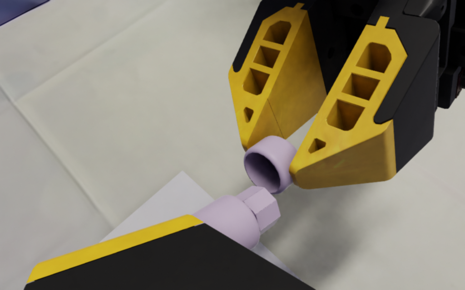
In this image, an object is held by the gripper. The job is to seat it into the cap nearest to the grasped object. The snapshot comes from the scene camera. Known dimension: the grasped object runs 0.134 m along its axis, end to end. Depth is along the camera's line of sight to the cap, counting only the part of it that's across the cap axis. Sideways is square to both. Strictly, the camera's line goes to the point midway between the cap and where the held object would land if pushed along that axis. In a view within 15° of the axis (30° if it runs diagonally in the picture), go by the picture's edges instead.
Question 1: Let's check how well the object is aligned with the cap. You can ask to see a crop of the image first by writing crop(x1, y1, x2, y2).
crop(200, 100, 350, 250)
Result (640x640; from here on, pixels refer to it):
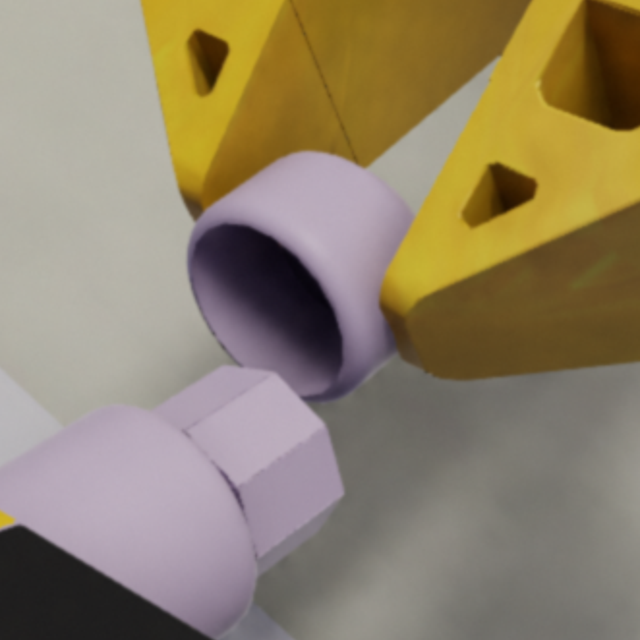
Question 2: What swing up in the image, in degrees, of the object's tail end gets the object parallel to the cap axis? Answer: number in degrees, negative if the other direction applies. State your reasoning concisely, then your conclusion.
Leading end at (270, 447)
10 mm back along its center line: (193, 500)
If it were straight, that would be at (195, 511)
The difference has a component of 9.4 px up in the image
At about 11.8 px/mm, that's 9.4 / 11.8 = 0.8 mm
Its tail end leans asin(0.8 / 10) = 5° that way, so its leading end points down in the image
=> -5
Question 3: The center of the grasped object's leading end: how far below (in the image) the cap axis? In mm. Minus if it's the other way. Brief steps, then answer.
Leading end at (270, 447), cap at (265, 310)
Gap along the axis ≈ 7.9 mm
Pushed straight in, it lands at (326, 400)
Its miss has a component of 108.5 px down in the image
Scale that way ≈ 10.97 px/mm
Offset = 108.5 / 10.97 = 9.9 mm
=> +9.9
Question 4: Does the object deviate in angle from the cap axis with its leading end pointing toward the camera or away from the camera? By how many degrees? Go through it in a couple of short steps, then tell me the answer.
If it were straight, the object would be seen about 58° from end-on
It's seen about 54° from end-on
Its tail end leans 58 - 54 = 4° toward the camera, so its leading end points away from the camera
=> 4° away
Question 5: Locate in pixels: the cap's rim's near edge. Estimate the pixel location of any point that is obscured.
(310, 270)
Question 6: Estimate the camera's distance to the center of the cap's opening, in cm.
15.4 cm
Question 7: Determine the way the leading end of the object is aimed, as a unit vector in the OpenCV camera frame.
[0.71, -0.36, 0.60]
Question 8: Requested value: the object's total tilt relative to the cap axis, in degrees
6
